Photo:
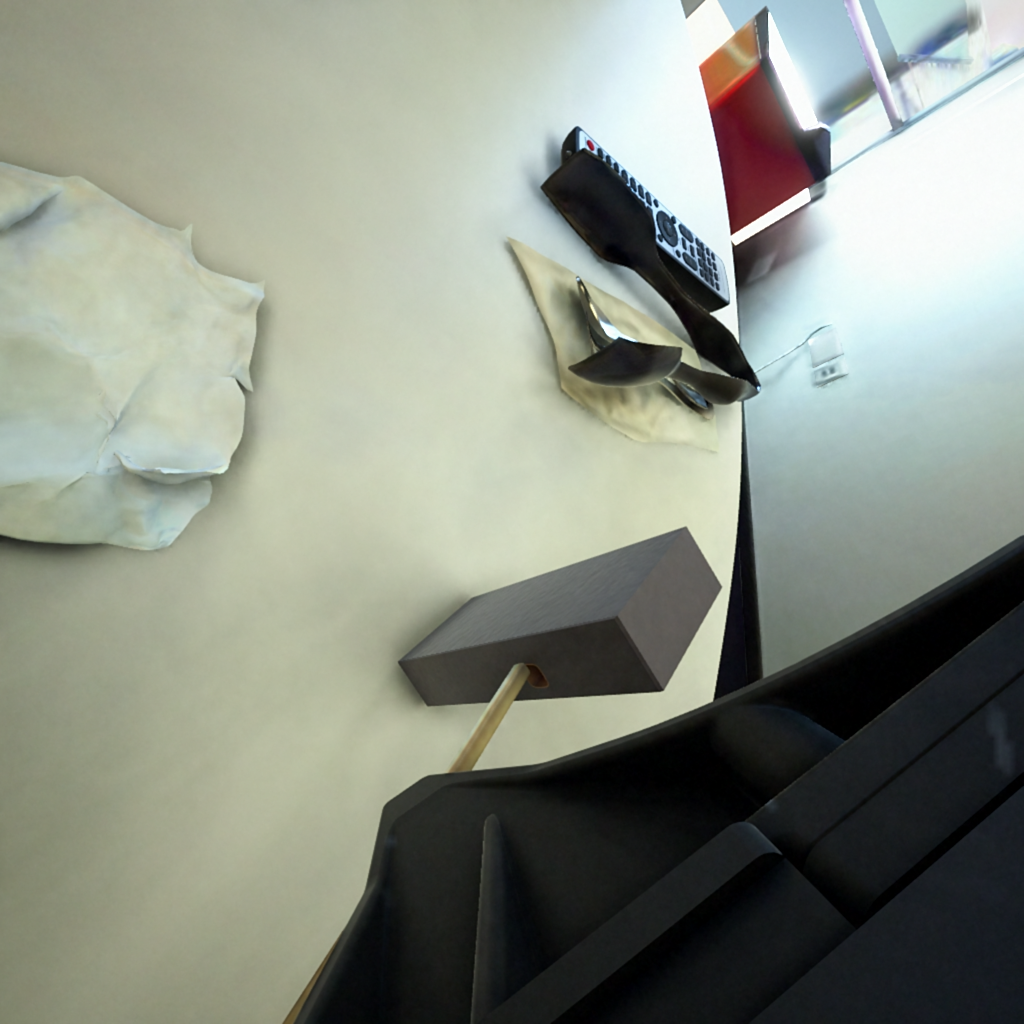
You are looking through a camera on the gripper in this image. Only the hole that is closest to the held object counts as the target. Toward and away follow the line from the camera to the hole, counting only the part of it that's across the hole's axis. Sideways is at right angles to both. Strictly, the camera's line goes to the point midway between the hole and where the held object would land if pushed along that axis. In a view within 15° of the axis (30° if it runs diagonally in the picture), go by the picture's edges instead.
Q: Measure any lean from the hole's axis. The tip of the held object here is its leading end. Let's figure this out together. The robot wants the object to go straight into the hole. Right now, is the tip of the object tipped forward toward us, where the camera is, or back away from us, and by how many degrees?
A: Back away from us, 7 degrees.
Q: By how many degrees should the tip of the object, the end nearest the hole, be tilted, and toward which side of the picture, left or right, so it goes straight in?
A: 7° to the right
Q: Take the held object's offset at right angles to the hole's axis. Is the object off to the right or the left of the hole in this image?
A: The left
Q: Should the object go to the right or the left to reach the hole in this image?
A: The right
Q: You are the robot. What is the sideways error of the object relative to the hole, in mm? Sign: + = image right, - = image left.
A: -4 mm
